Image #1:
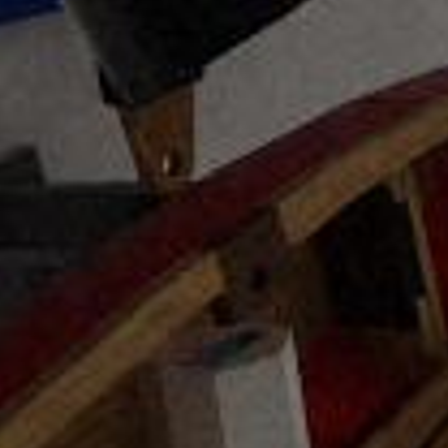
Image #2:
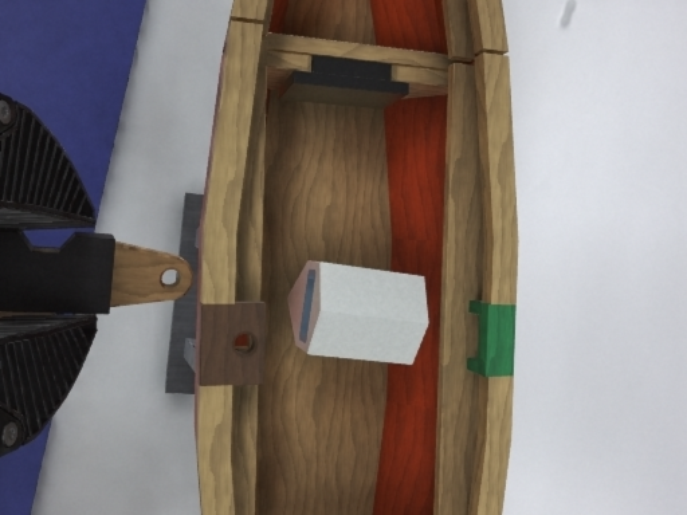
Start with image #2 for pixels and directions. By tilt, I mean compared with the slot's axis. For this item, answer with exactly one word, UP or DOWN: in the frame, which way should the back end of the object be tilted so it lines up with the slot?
UP
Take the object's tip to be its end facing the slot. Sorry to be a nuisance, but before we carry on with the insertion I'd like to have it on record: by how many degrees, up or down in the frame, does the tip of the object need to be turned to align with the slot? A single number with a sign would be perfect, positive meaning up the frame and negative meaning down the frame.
-4°
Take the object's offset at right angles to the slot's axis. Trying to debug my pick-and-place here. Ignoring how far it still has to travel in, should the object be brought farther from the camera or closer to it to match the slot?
Closer
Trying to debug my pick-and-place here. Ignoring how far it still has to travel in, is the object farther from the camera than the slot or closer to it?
Farther
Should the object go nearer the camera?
Yes
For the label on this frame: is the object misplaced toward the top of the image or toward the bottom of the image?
Top
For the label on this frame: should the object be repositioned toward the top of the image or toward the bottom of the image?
Bottom
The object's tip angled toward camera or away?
away
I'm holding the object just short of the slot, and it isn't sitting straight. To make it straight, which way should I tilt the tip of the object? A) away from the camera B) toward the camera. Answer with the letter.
B
